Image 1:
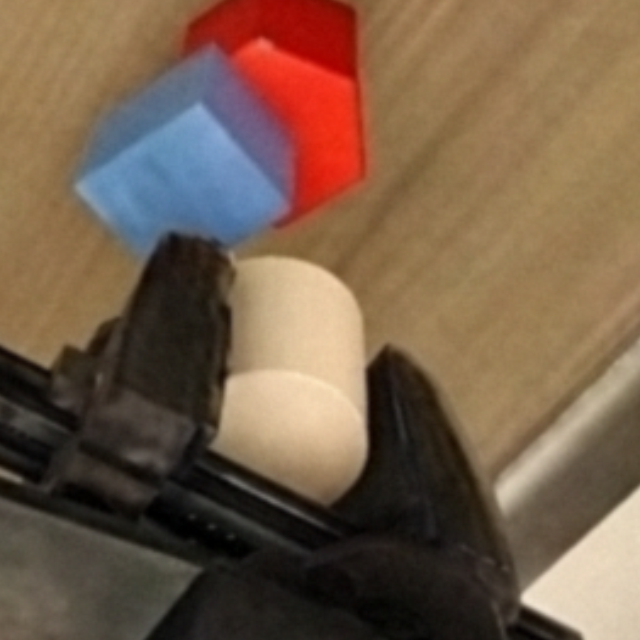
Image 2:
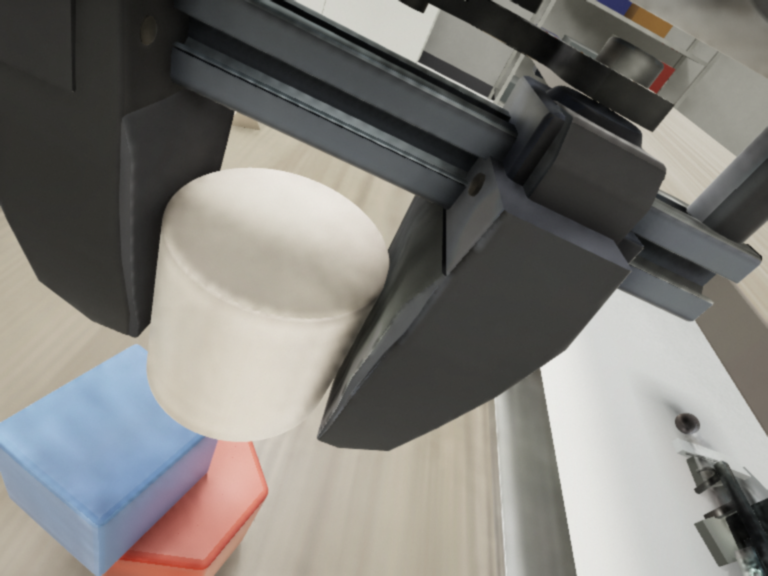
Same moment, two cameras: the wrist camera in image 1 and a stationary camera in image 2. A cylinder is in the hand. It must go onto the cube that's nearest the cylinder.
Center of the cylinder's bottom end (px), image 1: (272,329)
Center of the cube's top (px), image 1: (182,199)
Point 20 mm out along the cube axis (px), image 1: (169,258)
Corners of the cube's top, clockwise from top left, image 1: (69,187), (200,98), (295,212), (164,291)
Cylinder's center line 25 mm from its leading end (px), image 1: (265,430)
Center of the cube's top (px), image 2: (119,420)
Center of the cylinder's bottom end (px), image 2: (244,361)
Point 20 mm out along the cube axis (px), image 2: (121,361)
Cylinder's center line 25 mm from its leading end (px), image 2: (279,254)
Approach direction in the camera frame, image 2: [-0.38, 0.69, 0.61]
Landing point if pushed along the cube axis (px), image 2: (219,440)
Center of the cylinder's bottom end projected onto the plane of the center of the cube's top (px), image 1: (278,239)

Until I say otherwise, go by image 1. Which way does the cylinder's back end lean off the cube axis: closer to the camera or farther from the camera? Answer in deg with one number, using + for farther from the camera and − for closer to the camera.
1

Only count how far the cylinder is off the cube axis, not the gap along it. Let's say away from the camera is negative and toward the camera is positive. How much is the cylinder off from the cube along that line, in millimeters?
-6 mm

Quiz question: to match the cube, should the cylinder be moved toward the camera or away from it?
Toward it

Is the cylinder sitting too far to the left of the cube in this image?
No

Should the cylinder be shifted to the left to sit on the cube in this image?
Yes
